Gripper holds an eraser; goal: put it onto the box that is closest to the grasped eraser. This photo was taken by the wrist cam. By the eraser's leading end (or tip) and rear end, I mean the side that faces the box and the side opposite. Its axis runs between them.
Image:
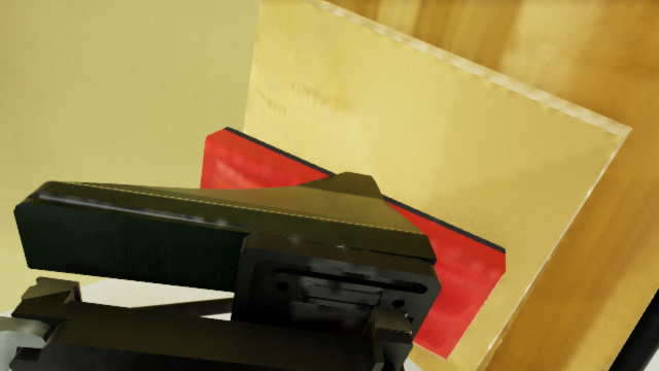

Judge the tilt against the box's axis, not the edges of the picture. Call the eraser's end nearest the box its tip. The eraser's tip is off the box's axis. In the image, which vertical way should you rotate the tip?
Down
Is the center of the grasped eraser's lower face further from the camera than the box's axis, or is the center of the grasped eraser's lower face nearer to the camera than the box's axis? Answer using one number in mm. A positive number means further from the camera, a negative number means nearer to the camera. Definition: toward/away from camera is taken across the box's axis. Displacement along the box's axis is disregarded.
-18.3
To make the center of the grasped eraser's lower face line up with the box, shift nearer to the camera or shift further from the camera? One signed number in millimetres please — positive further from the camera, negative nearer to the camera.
18.3
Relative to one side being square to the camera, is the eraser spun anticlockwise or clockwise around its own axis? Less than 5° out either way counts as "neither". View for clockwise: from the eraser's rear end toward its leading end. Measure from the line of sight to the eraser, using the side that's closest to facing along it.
anticlockwise
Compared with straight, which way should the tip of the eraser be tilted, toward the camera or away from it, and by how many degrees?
Toward the camera, 12°
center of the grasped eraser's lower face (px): (341, 225)
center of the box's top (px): (349, 172)
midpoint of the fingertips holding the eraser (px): (327, 226)
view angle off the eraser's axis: 37°
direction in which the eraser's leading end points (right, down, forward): [0.38, -0.40, 0.83]
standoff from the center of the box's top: 41.9 mm
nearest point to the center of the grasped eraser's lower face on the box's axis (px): (302, 183)
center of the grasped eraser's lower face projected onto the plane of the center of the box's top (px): (385, 207)
